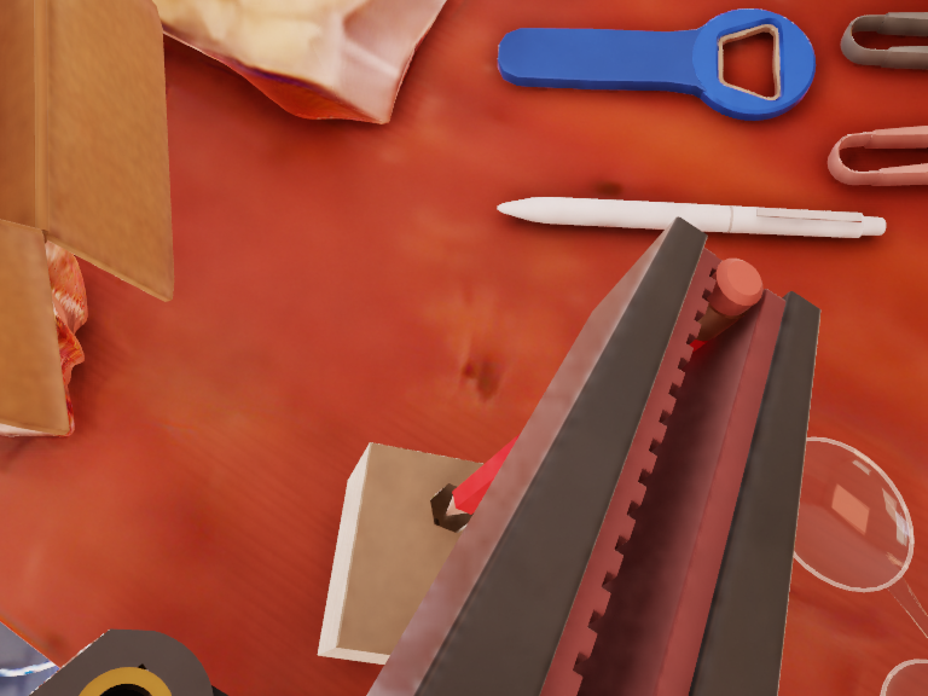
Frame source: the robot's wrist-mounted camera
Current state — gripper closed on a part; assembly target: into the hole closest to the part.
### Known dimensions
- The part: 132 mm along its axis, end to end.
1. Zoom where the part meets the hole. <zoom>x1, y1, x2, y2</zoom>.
<zoom>380, 450, 520, 590</zoom>
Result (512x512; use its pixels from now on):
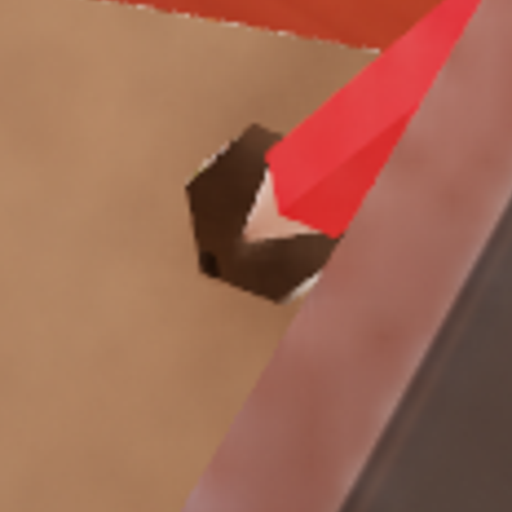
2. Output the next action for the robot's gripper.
Swing the part's rear end 3 degrees left, pivoting on its leading end. Shift the part 2.8 mm right and 2.7 mm up in the image. Then slide it straight in.
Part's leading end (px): (245, 237)
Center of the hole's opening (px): (268, 214)
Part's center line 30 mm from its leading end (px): (380, 130)
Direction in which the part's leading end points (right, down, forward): [-0.29, 0.39, 0.87]
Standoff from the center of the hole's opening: 4.6 mm
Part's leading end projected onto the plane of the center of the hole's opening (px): (230, 249)
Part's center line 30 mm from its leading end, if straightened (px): (359, 145)
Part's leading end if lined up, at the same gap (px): (284, 201)
